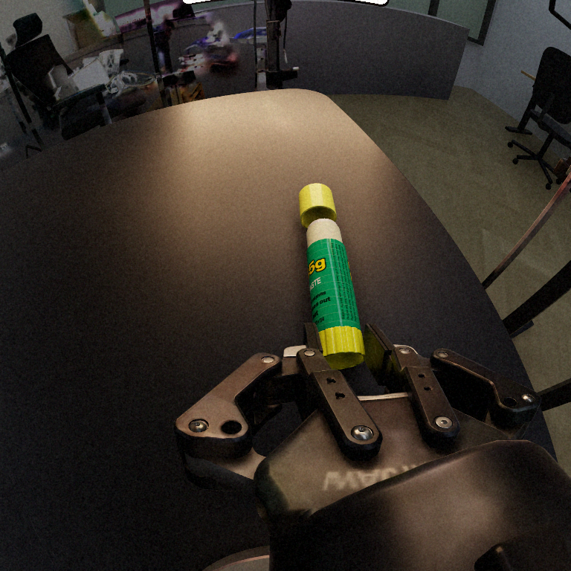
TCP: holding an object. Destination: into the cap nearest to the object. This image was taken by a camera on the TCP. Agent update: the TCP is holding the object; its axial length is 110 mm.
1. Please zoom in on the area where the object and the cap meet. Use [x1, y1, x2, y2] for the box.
[240, 160, 440, 360]
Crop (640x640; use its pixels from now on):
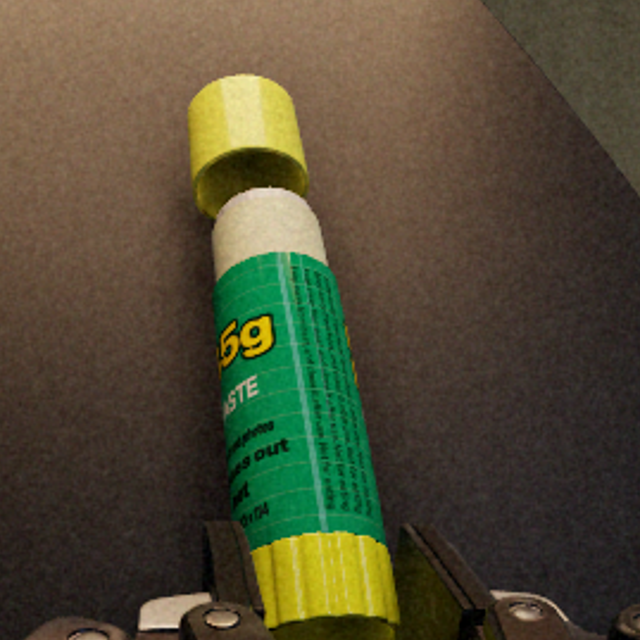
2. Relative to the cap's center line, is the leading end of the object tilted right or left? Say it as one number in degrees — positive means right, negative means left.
-1
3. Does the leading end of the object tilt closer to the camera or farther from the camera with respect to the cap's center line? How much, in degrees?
Farther, 3°
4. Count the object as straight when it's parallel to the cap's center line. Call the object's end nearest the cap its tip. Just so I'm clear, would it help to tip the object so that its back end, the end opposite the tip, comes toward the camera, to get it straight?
No
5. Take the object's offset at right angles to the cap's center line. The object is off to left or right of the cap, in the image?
Right
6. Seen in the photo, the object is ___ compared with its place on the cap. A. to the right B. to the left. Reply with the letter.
A
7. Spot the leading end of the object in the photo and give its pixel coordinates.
[263, 222]
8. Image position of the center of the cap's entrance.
[250, 189]
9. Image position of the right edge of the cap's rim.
[304, 183]
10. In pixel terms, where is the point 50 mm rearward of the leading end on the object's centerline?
[288, 383]
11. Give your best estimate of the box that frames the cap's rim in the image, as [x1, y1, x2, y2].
[197, 151, 304, 225]
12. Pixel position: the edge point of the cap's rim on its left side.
[197, 196]
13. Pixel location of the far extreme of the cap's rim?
[255, 225]
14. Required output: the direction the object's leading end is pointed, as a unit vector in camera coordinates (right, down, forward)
[-0.03, -0.82, 0.58]
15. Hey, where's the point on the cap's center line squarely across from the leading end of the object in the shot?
[254, 217]
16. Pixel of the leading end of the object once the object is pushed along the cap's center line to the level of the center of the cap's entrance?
[260, 194]
